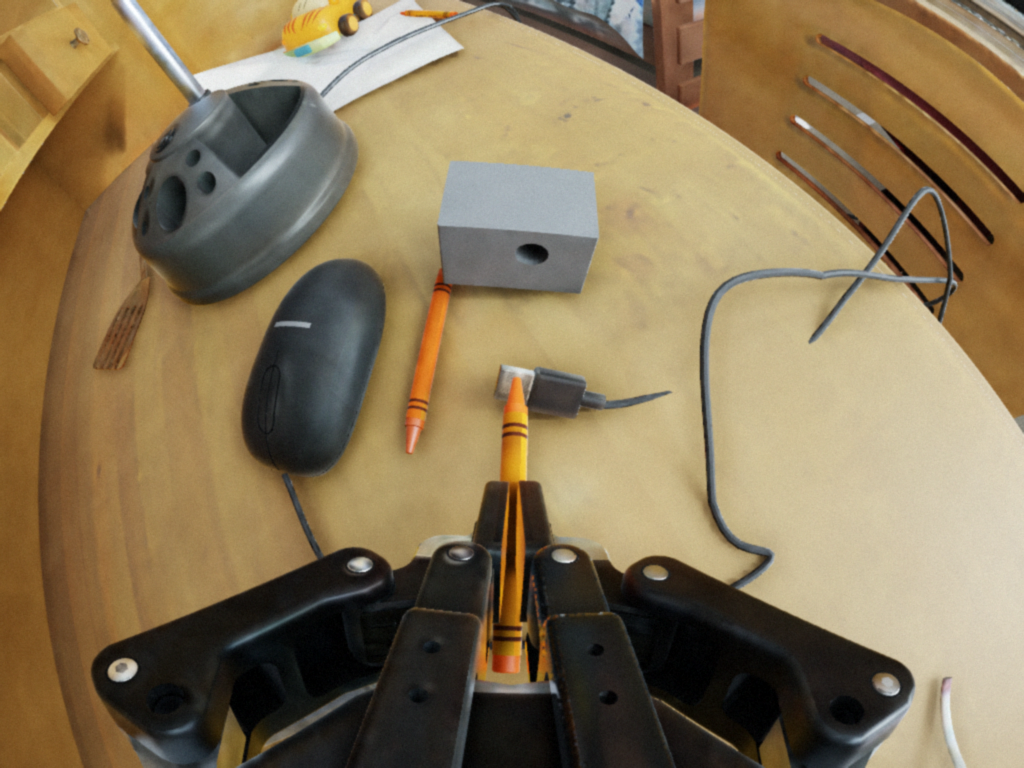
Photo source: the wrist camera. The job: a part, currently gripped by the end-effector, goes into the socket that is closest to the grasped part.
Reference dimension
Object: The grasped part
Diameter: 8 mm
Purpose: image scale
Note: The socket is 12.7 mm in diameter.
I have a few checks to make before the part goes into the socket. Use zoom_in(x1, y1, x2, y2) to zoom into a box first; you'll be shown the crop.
zoom_in(330, 170, 640, 480)
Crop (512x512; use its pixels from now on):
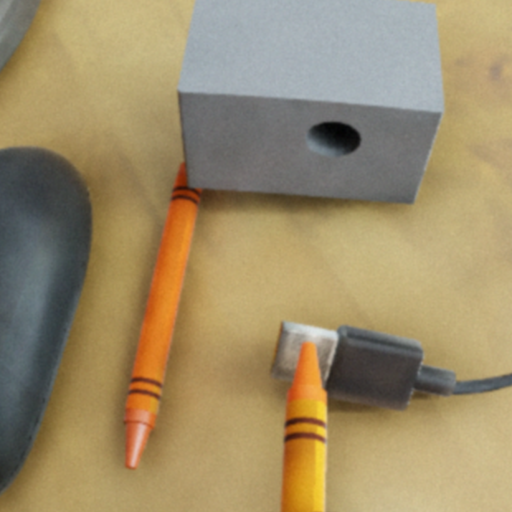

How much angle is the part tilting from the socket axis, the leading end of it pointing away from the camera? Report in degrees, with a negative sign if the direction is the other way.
5

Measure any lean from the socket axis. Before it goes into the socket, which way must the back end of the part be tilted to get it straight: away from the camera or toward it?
The back end must be tilted 5° away from the camera.

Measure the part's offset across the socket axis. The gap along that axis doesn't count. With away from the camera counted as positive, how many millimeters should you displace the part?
-1.8 mm
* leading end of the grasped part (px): (308, 343)
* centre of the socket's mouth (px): (333, 139)
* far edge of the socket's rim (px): (332, 156)
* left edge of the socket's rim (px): (305, 138)
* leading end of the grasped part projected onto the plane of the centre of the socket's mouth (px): (318, 143)
